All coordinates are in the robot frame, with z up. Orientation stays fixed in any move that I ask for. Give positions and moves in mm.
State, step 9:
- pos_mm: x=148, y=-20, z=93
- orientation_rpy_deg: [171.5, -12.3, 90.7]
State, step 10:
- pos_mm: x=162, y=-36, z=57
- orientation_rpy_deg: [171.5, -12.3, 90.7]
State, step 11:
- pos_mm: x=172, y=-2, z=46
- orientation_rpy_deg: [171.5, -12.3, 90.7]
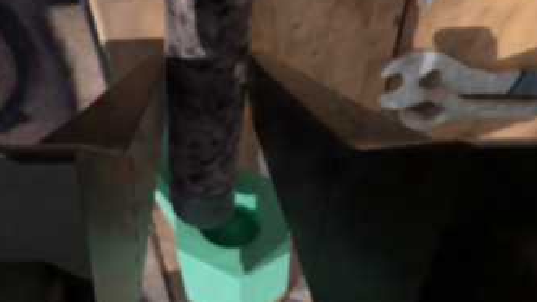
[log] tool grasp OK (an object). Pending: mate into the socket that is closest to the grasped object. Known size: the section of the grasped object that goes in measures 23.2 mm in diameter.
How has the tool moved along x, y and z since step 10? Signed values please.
x=10, y=34, z=-11
